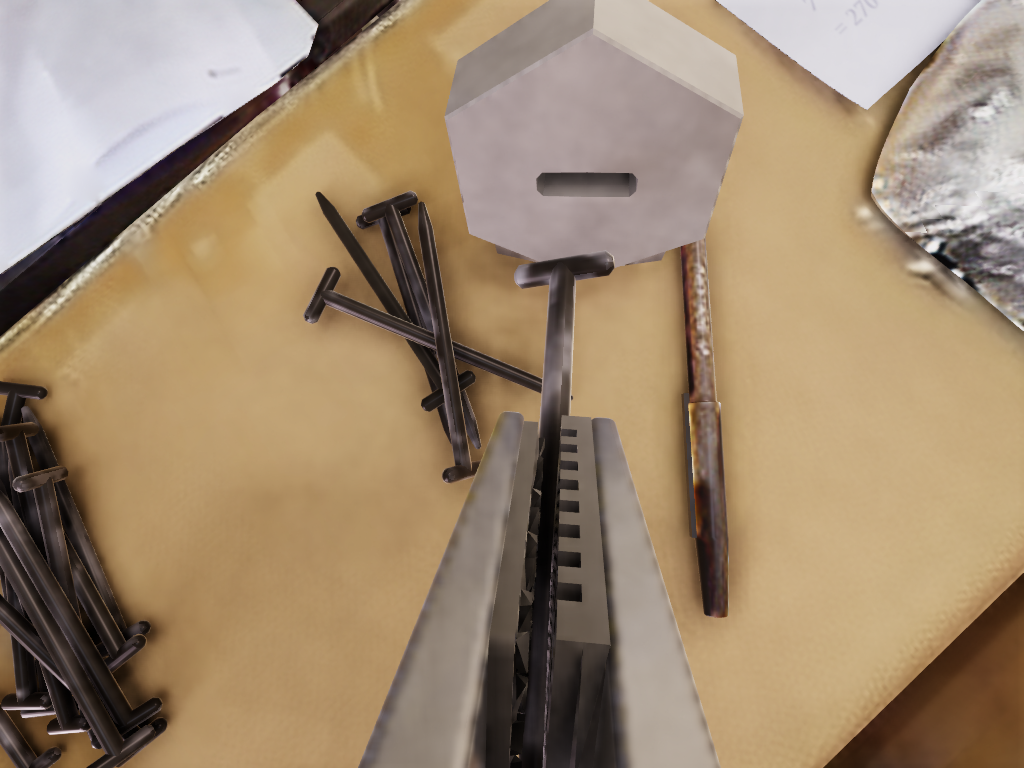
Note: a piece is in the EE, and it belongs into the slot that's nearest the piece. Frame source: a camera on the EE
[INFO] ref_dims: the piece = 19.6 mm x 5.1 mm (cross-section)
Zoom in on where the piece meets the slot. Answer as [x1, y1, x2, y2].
[200, 100, 780, 680]
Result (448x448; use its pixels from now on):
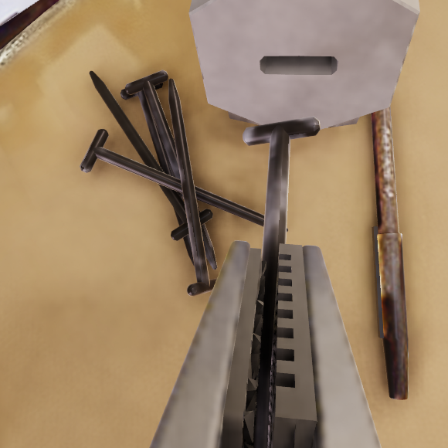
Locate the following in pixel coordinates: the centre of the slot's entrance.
(298, 65)
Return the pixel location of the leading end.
(281, 124)
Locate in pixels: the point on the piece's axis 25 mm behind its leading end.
(276, 210)
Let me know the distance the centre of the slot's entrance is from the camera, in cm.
12.7 cm
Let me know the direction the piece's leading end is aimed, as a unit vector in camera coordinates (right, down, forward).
[0.09, -0.88, 0.46]
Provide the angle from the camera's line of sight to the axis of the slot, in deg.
42.7 deg
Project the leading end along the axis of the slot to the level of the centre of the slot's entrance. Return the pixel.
(285, 65)
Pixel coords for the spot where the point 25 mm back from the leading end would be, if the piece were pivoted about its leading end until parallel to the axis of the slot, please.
(274, 210)
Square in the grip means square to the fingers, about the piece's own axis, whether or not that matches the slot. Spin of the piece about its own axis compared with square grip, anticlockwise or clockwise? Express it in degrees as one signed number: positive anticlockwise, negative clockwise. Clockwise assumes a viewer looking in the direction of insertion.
18.5
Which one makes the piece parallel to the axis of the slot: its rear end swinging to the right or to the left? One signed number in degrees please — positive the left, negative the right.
0.8
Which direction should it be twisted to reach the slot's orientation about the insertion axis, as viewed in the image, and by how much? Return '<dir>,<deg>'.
clockwise,15.7
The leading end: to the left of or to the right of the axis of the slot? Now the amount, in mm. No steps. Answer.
Left, 3.5 mm
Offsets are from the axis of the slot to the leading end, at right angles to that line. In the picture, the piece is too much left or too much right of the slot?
Too much left
